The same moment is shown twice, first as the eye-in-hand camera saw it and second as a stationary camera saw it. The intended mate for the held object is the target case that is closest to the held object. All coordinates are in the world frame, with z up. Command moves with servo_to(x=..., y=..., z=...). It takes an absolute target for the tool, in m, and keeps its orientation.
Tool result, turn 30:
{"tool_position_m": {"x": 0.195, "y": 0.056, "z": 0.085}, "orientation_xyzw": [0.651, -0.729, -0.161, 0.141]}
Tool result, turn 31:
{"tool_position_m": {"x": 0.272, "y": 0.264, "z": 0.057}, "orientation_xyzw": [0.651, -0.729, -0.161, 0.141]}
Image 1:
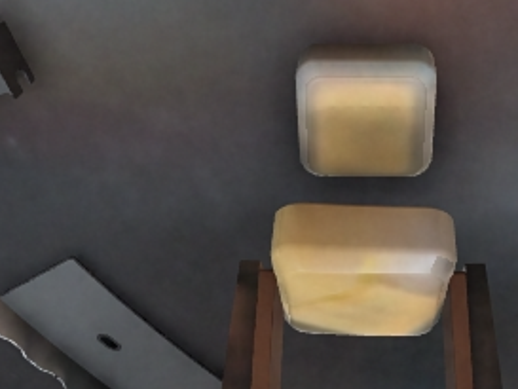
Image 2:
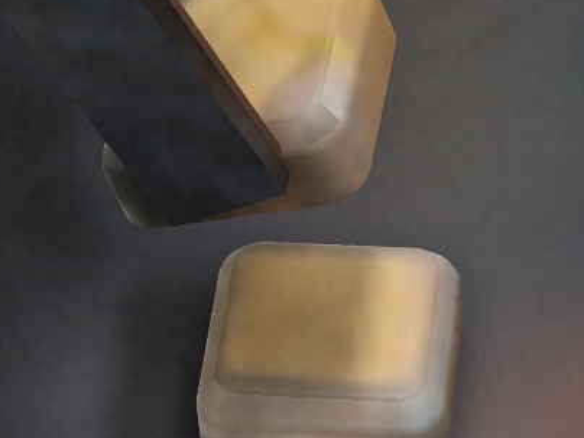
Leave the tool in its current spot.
servo_to(x=0.272, y=0.264, z=0.057)
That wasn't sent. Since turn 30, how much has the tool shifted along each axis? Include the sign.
{"x": 0.077, "y": 0.208, "z": -0.028}
